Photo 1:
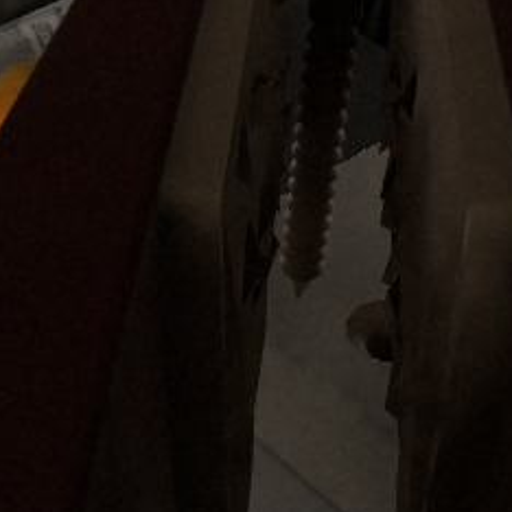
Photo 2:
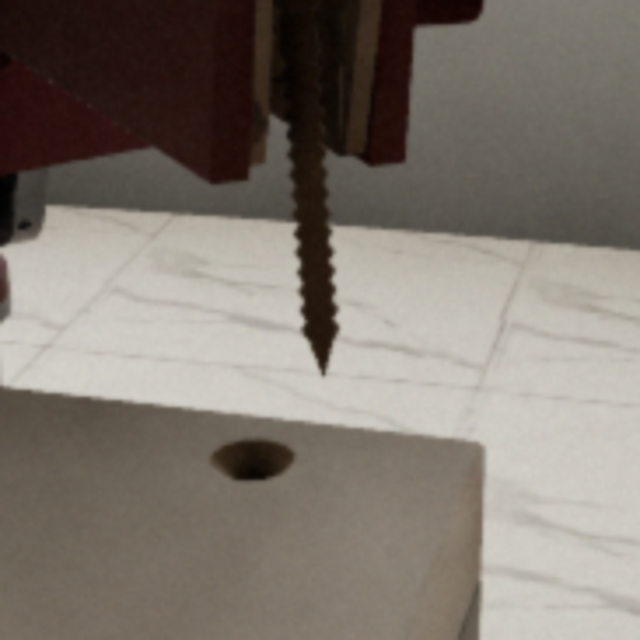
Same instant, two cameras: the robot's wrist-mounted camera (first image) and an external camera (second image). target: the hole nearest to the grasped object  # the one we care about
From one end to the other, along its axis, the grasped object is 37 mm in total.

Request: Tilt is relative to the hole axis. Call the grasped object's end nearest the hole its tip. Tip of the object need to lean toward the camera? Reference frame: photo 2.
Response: No

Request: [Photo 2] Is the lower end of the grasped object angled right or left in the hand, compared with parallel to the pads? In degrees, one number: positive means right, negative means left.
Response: 3.6

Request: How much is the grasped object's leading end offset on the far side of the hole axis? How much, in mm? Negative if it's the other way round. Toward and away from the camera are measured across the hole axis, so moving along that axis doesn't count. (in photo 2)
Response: 5.6

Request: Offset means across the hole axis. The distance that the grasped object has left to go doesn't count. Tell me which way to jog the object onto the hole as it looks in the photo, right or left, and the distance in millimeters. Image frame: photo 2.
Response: Left, 6.7 millimeters

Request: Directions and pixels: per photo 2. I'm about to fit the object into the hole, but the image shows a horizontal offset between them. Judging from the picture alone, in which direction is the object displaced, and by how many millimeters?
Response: Right, 6.7 mm.

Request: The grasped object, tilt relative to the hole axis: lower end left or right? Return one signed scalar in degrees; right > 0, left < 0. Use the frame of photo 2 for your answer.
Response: 2.6

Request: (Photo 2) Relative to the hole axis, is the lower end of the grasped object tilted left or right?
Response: Right

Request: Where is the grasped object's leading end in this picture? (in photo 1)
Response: (297, 300)

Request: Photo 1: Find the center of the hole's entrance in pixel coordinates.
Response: (389, 331)

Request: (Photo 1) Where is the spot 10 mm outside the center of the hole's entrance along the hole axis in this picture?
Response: (407, 248)

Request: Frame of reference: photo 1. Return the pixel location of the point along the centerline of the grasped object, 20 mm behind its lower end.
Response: (320, 126)

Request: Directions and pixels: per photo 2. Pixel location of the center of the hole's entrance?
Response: (252, 459)

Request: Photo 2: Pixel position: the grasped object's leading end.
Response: (324, 379)

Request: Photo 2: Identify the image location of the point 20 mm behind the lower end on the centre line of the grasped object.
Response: (308, 165)

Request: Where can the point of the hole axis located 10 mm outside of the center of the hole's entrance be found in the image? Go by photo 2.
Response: (248, 359)

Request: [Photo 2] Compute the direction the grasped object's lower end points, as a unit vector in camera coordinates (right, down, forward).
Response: [0.08, 0.93, 0.35]

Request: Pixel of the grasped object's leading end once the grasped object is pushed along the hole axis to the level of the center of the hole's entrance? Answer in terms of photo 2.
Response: (325, 428)

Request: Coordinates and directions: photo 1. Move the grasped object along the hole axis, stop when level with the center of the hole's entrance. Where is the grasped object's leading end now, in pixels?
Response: (291, 340)
